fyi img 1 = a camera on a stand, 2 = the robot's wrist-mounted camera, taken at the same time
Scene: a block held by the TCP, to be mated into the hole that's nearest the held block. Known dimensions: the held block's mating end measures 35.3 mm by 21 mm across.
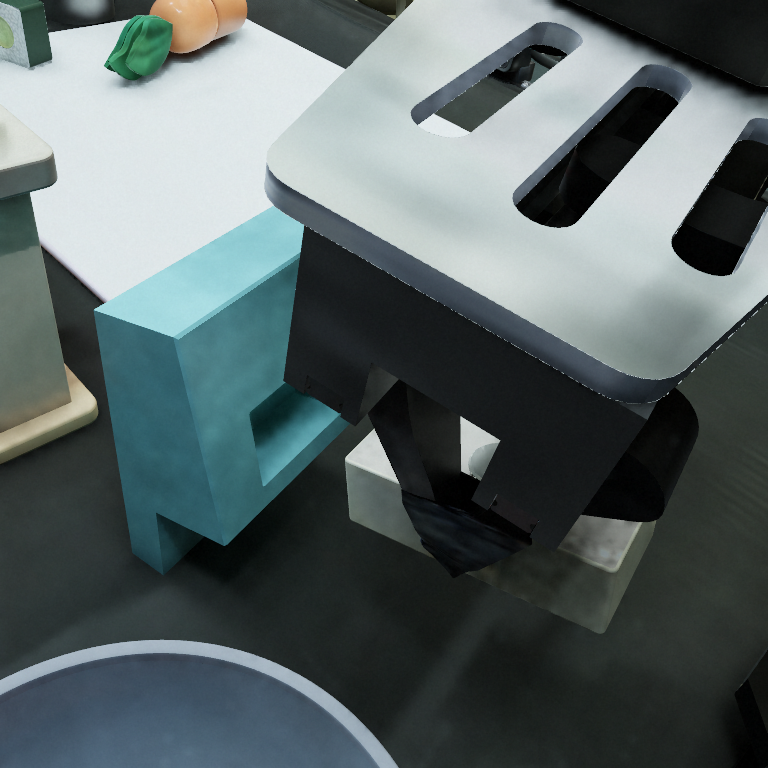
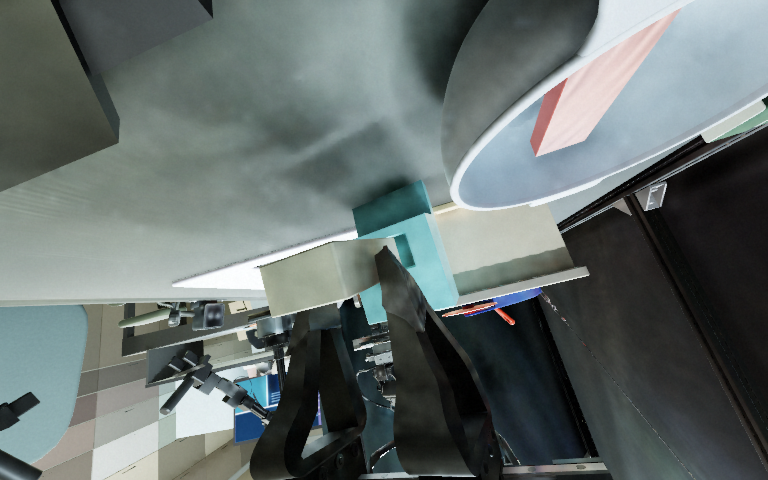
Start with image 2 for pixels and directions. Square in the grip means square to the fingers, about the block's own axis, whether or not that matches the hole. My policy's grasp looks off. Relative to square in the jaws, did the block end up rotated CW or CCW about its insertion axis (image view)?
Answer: CW
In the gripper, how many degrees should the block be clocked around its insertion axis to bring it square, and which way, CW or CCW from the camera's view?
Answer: 6° CCW
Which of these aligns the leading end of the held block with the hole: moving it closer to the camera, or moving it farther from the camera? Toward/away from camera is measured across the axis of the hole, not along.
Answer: Farther
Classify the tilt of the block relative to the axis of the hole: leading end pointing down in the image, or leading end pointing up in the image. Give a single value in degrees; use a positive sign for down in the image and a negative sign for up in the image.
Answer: 1
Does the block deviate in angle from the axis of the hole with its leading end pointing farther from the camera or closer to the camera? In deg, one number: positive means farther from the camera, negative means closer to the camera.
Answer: 1
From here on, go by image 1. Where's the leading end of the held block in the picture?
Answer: (381, 451)
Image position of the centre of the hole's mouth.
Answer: (301, 411)
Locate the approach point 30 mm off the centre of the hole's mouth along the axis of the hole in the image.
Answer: (389, 443)
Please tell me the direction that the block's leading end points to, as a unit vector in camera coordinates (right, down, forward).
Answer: [-0.84, -0.29, 0.46]
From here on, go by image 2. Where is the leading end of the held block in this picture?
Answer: (373, 261)
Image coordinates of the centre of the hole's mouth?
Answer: (385, 256)
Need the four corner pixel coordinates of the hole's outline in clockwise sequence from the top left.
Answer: (356, 247), (404, 231), (416, 266), (366, 280)
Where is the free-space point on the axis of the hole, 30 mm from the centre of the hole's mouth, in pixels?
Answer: (367, 262)
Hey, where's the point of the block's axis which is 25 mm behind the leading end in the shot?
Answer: (355, 266)
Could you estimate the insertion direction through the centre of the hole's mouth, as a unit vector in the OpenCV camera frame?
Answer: [0.37, -0.05, 0.93]
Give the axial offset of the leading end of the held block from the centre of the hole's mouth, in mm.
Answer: 30.4
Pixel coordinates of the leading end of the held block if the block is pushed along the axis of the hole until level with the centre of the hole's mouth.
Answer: (390, 255)
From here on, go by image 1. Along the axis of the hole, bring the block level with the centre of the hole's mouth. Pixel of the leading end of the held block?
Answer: (291, 417)
